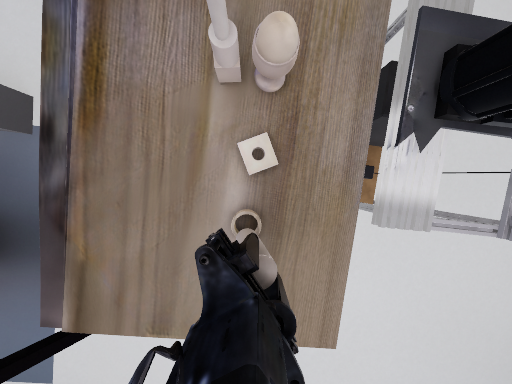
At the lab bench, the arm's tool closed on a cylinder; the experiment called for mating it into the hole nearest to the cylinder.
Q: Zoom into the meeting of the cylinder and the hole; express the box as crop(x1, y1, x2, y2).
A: crop(170, 200, 280, 310)
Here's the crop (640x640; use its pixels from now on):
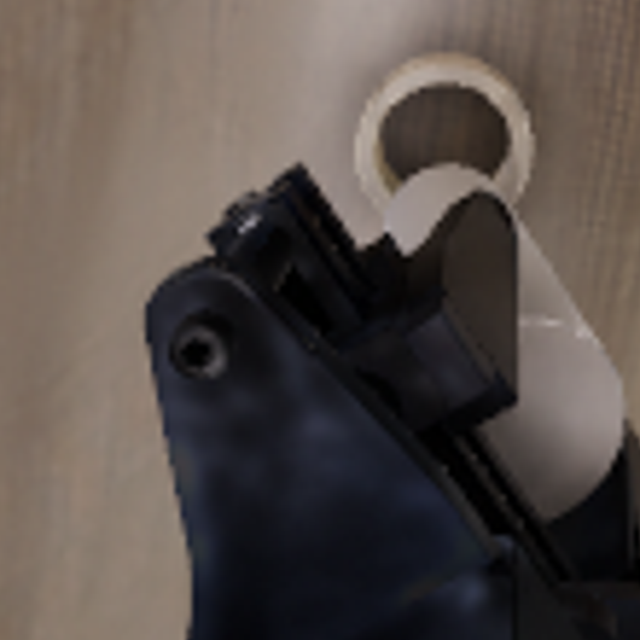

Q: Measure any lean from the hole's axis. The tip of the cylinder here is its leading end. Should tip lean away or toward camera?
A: toward

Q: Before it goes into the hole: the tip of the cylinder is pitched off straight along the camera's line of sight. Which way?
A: Away from the lens

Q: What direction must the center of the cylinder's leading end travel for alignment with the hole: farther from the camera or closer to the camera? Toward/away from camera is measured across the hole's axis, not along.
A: closer

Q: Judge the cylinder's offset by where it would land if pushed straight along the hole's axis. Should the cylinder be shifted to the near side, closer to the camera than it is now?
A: Yes

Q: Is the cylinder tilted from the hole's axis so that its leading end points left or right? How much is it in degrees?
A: 7.0° left

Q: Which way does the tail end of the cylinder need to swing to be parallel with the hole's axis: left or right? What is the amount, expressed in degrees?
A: 7.0° left

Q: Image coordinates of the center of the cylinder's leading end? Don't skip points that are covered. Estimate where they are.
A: (447, 227)

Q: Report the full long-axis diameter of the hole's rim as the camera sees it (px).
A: 142

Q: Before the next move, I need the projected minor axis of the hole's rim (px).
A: 138

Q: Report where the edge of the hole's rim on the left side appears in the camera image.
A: (372, 150)

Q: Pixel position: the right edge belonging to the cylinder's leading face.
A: (509, 226)

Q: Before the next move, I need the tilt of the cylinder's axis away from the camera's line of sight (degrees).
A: 18.1

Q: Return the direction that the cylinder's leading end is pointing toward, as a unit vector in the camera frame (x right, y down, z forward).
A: [-0.17, -0.02, 0.99]

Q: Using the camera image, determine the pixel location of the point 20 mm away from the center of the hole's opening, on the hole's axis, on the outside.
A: (443, 178)

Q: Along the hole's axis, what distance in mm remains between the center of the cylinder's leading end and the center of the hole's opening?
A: Hard to tell at this size: roughly 0 to 8 mm. A closer look would help.

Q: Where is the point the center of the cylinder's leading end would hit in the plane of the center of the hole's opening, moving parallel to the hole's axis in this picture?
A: (447, 223)
